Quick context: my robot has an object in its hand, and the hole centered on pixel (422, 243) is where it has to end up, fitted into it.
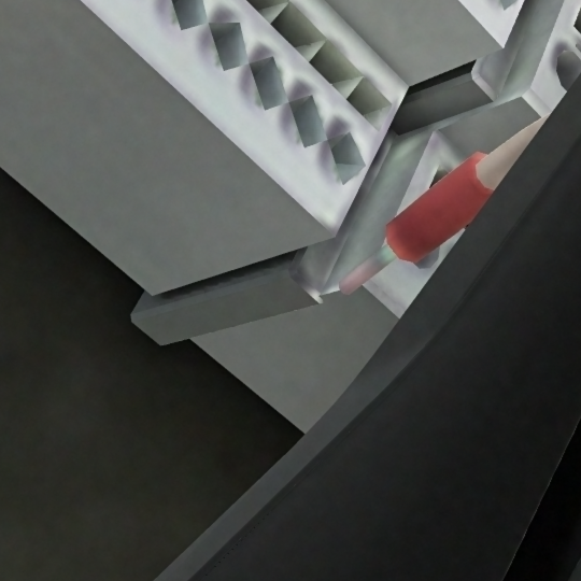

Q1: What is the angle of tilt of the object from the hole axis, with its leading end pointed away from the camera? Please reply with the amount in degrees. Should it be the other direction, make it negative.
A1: 3

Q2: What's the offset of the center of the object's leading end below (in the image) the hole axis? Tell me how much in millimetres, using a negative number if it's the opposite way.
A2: 1.6

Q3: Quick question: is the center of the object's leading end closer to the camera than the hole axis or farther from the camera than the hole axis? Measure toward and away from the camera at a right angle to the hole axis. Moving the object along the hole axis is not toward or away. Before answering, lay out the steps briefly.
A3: Leading end at (344, 287), hole at (422, 243)
Gap along the axis ≈ 9.9 mm
Pushed straight in, it lands at (262, 311)
Its miss has a component of 170.9 px closer to the camera
Scale that way ≈ 8.7 px/mm
Offset = 170.9 / 8.7 = 19.6 mm
=> closer
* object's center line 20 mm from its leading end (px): (505, 165)
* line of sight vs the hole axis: 46°
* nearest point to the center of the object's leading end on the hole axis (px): (501, 219)
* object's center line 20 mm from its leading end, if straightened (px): (539, 231)
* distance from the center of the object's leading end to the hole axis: 19.7 mm
